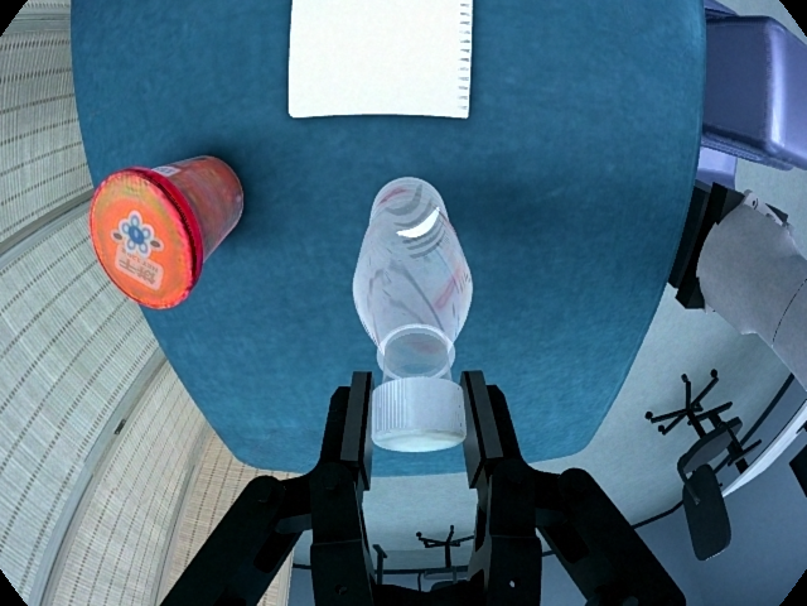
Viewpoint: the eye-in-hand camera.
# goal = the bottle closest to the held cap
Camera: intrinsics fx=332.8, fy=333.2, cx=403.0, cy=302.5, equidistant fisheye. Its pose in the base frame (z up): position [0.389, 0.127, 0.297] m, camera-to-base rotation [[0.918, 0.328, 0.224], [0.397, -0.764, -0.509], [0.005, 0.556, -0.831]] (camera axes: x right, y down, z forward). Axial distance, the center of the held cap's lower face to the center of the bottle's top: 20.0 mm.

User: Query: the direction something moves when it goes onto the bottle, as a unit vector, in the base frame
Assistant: [0.00, 0.00, -1.00]
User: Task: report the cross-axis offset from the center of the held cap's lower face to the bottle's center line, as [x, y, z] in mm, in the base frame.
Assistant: [0.1, -0.2, 0.0]
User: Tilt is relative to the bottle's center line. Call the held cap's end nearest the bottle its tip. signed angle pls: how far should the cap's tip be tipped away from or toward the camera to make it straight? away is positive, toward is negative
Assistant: +19°
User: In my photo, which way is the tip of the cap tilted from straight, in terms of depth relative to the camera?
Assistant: Toward the camera
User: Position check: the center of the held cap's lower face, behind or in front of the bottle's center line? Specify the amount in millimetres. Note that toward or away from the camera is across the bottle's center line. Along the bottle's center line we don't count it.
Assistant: 0 mm
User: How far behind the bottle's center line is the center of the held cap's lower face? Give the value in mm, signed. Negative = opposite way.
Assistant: 0
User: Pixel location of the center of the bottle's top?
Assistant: (416, 358)
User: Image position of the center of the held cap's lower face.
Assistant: (417, 395)
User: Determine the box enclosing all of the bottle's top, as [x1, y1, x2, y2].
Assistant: [376, 327, 455, 384]
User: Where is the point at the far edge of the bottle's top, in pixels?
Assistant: (417, 384)
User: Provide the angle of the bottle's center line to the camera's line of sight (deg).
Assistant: 43°
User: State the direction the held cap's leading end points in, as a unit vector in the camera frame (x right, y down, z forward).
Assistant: [-0.01, -0.79, 0.61]
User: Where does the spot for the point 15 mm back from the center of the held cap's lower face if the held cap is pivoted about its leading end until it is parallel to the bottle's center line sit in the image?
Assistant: (419, 429)
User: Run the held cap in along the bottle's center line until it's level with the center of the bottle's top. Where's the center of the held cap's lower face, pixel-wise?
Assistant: (415, 357)
